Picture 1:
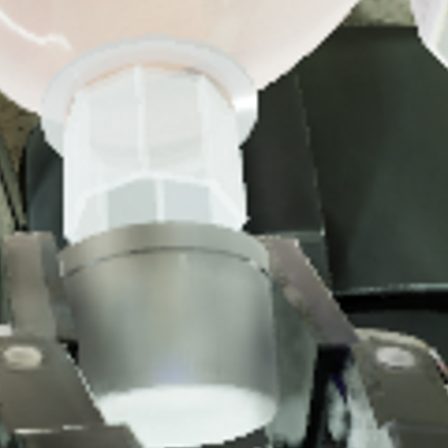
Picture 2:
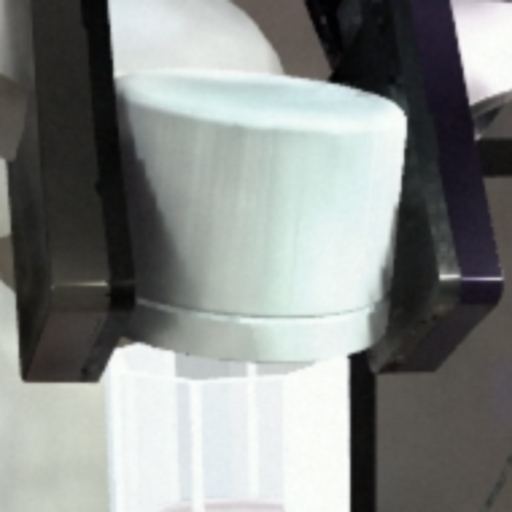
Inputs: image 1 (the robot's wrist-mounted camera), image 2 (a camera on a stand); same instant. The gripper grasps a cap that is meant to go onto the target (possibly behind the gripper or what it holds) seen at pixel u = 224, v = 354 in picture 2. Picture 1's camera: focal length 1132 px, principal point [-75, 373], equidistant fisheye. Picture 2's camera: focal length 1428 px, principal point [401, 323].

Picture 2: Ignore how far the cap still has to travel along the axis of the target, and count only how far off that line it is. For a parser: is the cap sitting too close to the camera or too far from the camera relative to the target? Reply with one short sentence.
It is too close to the camera.
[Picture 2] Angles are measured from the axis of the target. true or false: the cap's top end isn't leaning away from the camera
true
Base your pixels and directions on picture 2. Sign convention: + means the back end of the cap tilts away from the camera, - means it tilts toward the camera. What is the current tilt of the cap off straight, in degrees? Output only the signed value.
-7.7
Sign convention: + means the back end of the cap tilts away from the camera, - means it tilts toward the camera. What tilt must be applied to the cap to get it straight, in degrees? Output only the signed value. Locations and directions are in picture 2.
+7.7
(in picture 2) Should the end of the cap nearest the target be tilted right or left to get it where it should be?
right
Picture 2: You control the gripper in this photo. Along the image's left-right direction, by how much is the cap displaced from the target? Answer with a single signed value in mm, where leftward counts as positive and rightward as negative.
-1.5 mm
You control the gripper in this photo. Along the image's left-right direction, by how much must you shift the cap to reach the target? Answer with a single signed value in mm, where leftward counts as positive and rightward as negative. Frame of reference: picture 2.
+1.5 mm
